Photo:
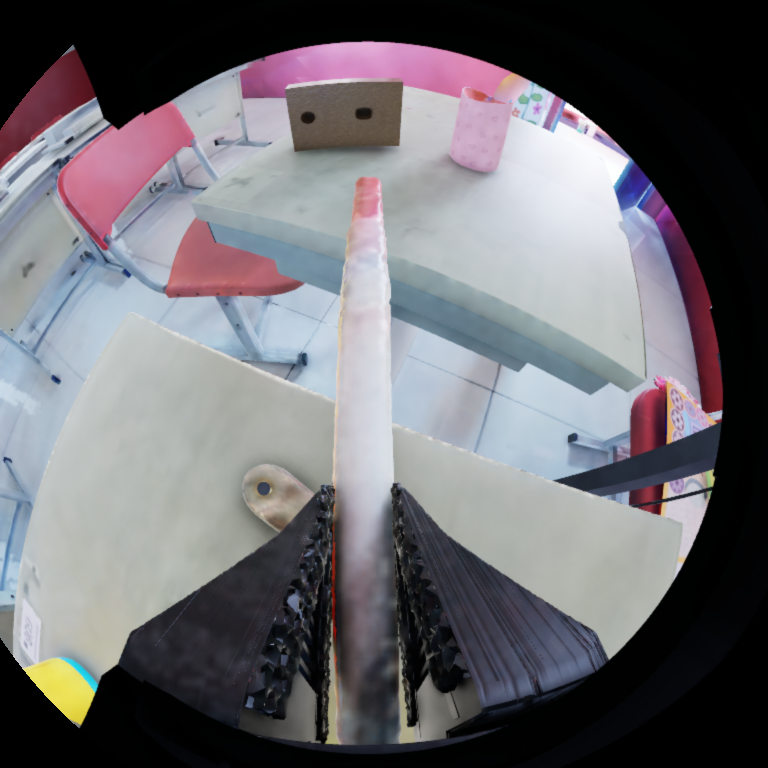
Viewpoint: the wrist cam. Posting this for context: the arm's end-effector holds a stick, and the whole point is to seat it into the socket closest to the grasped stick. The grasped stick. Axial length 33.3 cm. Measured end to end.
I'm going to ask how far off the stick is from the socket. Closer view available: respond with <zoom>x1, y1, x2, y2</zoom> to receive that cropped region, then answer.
<zoom>300, 80, 490, 270</zoom>
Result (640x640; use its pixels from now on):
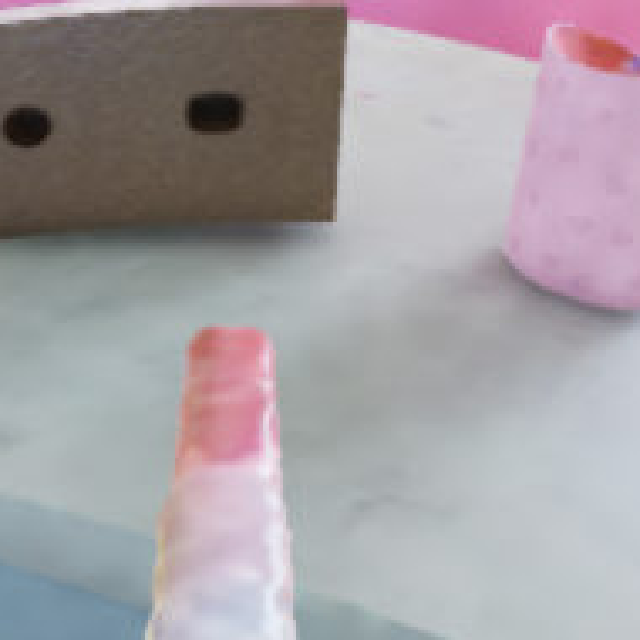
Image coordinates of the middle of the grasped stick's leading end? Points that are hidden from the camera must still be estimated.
(230, 356)
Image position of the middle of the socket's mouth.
(214, 113)
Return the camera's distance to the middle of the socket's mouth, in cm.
41.8 cm
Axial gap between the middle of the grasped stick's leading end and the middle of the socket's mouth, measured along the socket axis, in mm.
Hard to tell at this size: roughly 159 to 202 mm. A closer look would settle it.
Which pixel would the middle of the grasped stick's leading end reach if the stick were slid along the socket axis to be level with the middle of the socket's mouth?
(213, 113)
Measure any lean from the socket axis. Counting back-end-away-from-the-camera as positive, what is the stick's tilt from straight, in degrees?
-7 degrees
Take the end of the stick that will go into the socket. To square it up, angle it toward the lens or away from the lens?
Toward the lens
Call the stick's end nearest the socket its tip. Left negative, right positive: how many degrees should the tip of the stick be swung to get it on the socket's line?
-2°
